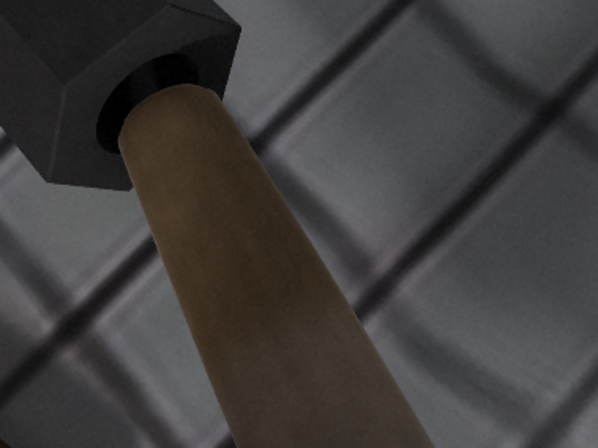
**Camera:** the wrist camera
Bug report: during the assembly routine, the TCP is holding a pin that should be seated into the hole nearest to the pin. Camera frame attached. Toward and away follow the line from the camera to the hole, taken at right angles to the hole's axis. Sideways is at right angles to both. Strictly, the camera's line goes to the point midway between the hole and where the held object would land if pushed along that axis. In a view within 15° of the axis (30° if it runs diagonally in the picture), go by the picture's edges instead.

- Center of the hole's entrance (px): x=148, y=104
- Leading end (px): x=162, y=108
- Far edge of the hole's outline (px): x=171, y=128
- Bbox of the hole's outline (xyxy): [96, 53, 198, 154]
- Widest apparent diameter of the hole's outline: 126 px
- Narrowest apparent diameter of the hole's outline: 68 px
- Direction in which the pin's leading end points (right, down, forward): [-0.43, -0.70, 0.57]
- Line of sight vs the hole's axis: 57.0°
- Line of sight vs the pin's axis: 61.0°
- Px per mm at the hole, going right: 6.0
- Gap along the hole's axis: 4.0 mm
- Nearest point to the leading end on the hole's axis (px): x=162, y=118
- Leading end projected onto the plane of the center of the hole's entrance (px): x=148, y=94
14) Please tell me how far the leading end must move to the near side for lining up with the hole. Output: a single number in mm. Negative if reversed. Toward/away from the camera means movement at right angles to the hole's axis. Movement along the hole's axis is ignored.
-2.3
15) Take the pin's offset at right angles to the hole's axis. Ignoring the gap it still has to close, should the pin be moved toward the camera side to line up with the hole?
No
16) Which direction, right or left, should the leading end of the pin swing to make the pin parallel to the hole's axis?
Left
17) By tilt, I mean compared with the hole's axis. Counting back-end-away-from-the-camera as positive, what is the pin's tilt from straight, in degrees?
2.4 degrees
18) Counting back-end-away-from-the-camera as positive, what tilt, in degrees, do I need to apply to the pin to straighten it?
-2.4 degrees
